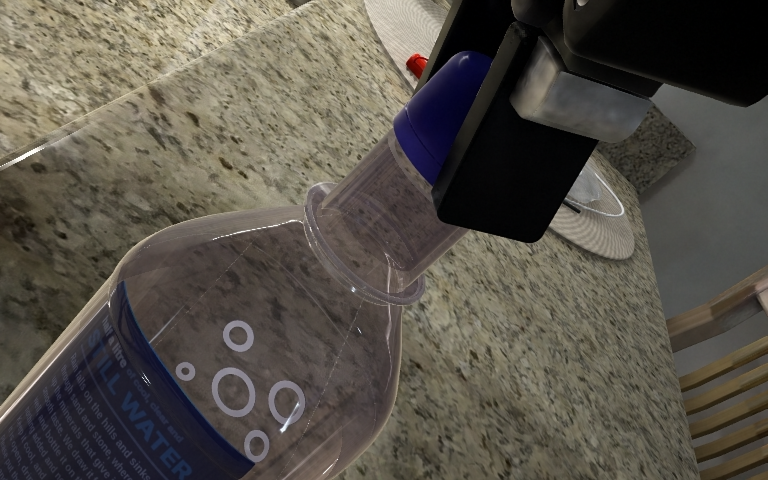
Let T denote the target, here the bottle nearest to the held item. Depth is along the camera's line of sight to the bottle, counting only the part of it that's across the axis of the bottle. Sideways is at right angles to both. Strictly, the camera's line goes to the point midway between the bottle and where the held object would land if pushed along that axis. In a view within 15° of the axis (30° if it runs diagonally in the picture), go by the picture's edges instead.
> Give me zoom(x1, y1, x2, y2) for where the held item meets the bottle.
zoom(350, 60, 530, 240)
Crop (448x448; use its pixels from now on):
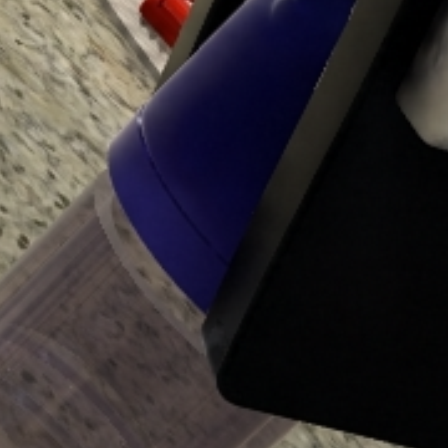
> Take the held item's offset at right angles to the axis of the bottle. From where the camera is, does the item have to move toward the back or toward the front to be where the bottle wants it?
front
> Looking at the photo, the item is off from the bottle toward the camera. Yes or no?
No
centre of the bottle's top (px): (214, 286)
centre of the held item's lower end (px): (247, 267)
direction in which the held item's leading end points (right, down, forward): [-0.64, 0.64, 0.43]
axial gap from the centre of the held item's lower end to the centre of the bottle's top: 1.5 mm
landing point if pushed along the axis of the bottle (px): (234, 279)
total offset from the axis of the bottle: 4.7 mm
